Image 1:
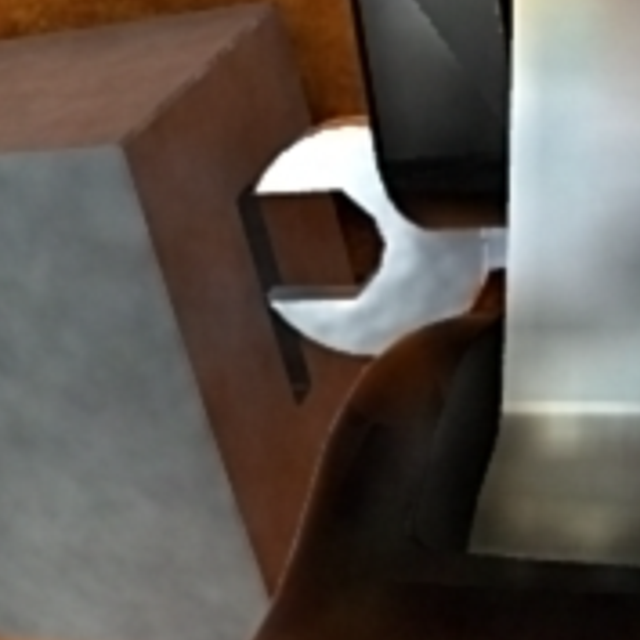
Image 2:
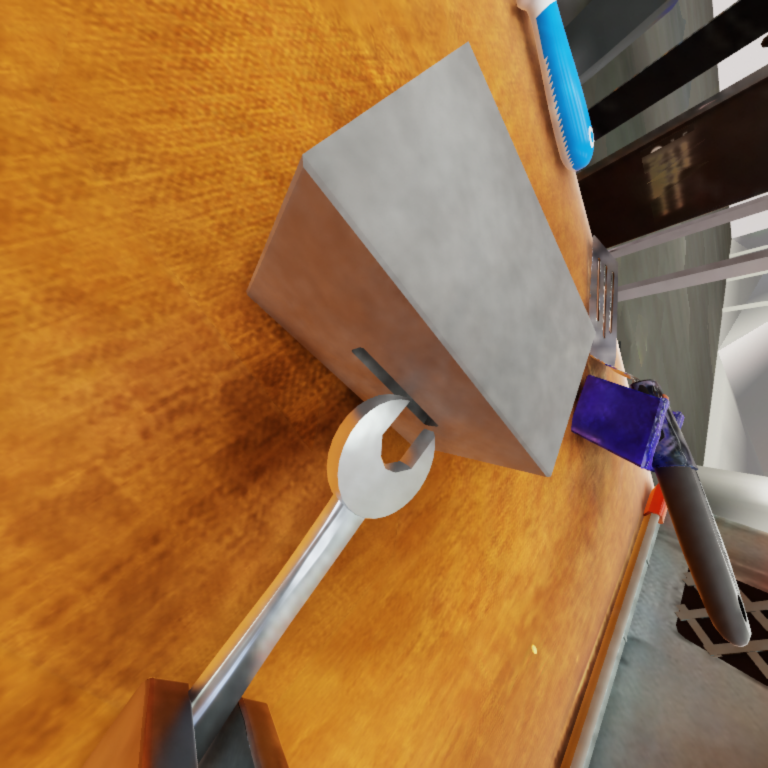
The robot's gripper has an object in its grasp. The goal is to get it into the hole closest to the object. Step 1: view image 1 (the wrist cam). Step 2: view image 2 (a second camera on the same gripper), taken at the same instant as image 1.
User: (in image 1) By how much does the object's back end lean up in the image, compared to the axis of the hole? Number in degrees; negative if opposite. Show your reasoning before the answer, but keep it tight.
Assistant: Leading end at (260, 247)
10 mm back along its center line: (341, 240)
If it were straight, that would be at (338, 241)
The difference has a component of 1.5 px up in the image
At about 8.5 px/mm, that's 1.5 / 8.5 = 0.2 mm
Its back end leans asin(0.2 / 10) = 1° that way, so its leading end points down in the image
=> 1

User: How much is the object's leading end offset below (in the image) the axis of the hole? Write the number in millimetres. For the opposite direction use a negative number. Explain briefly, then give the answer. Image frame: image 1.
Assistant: Leading end at (260, 247), hole at (275, 296)
Gap along the axis ≈ 0.7 mm
Pushed straight in, it lands at (255, 247)
Its miss has a component of 50.0 px up in the image
Scale that way ≈ 8.23 px/mm
Offset = 50.0 / 8.23 = 6.1 mm
=> -6.1

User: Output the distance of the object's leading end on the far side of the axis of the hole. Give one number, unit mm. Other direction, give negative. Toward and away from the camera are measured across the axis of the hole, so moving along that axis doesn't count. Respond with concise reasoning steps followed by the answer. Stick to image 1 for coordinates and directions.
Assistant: Image 1: leading end at (260, 247), hole at (275, 296)
Image 2: leading end at (417, 411), hole at (397, 390)
Let g be the gap along the axis, d the offset away from image 1's camera, and s the offset downward in image 1
s ≈ -6.1 mm
In image 1 it looks -1.4 mm out along the axis: 0.9 g + 0.43 d + 0.01 s = -1.4
In image 2 it looks 7.1 mm across the axis (right is positive): -0.84 d - 0.55 s = 7.1
Solving: g = 0.6 mm, d = -4.5 mm
=> -4.5

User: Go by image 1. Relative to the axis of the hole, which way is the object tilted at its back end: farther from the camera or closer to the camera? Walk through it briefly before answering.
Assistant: If it were straight, the object would be seen about 64° from end-on
It's seen about 70° from end-on
Its back end leans 70 - 64 = 6° farther from the camera, so its leading end points closer to the camera
=> Farther

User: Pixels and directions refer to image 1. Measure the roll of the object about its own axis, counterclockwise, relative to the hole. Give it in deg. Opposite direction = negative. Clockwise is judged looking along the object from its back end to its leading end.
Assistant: -9
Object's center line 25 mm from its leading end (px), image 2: (355, 499)
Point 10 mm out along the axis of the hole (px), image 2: (375, 424)
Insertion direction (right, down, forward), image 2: [0.52, -0.76, 0.38]
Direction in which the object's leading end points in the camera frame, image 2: [0.59, -0.74, 0.31]
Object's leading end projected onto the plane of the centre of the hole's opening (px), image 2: (419, 409)
